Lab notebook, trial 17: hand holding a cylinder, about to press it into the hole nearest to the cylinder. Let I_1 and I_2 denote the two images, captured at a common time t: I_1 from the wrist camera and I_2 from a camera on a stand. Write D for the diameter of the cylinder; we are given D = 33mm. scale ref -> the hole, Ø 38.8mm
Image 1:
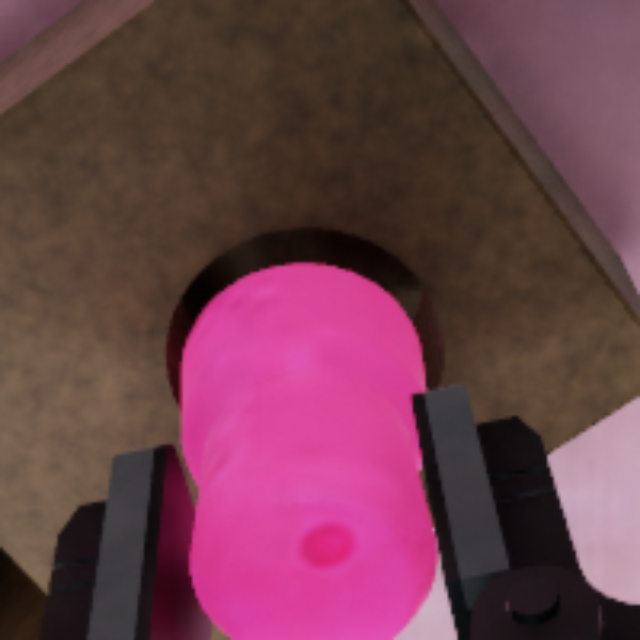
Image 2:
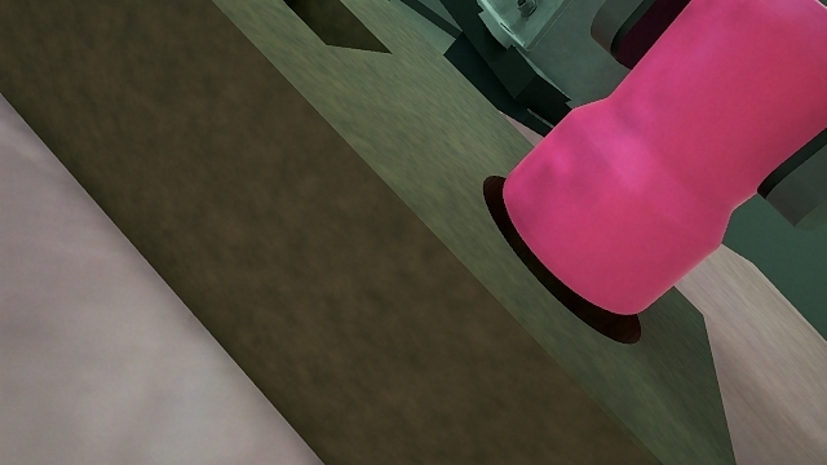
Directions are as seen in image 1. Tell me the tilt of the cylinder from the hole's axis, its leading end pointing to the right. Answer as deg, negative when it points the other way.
-0.8
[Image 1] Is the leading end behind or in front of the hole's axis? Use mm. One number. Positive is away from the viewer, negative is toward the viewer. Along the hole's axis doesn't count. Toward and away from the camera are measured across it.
-0.1
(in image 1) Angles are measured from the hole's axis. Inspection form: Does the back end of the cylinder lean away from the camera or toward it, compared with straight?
The back end leans 4.8° away from the camera.
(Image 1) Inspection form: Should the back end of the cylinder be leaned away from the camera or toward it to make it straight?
The back end should be leaned 4.8° toward the camera.
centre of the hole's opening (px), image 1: (305, 357)
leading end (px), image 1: (302, 362)
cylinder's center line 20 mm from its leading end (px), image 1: (307, 444)
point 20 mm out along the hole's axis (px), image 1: (308, 427)
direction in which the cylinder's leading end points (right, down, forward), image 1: [-0.06, -0.45, 0.89]
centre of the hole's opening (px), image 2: (563, 253)
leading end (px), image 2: (568, 245)
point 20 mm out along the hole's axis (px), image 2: (652, 176)
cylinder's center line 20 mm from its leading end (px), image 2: (655, 165)
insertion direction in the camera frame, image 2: [-0.62, 0.65, 0.43]
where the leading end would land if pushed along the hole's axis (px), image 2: (561, 251)
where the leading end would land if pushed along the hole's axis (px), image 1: (301, 356)
